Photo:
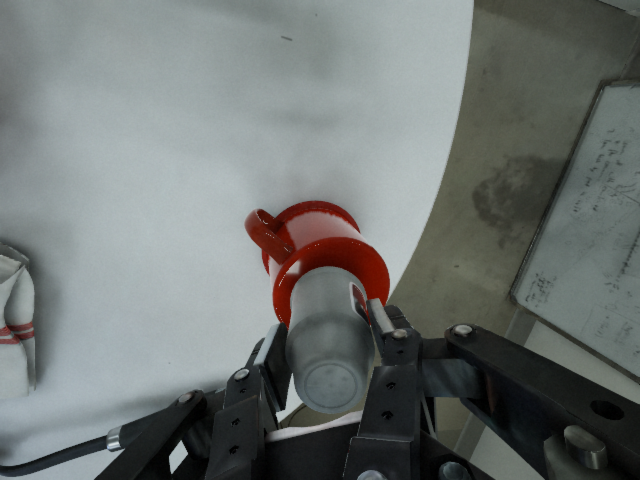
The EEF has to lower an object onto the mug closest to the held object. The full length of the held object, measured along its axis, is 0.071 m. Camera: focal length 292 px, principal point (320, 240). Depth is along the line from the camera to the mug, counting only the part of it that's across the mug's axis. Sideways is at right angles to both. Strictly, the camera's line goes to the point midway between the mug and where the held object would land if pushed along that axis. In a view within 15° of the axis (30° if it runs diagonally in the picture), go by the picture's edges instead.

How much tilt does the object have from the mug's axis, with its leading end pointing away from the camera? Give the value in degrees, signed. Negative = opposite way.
12
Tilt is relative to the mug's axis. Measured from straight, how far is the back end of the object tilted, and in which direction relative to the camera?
12°, toward the camera
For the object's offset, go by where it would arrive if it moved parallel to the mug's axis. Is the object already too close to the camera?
Yes
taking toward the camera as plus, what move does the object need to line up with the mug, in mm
-6.3 mm
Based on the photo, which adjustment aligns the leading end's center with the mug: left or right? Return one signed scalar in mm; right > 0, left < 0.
4.0
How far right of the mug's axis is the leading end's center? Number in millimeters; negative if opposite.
-4.0
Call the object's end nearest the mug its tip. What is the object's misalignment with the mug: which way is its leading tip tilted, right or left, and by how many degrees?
Right, 9 degrees
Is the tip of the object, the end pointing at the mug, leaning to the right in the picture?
Yes
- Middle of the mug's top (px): (333, 296)
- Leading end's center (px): (328, 301)
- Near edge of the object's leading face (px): (315, 267)
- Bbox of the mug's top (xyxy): [274, 241, 389, 345]
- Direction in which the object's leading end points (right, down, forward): [0.03, -0.24, 0.97]
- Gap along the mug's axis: 11.0 mm
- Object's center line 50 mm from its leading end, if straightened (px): (353, 362)
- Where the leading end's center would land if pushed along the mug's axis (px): (324, 291)
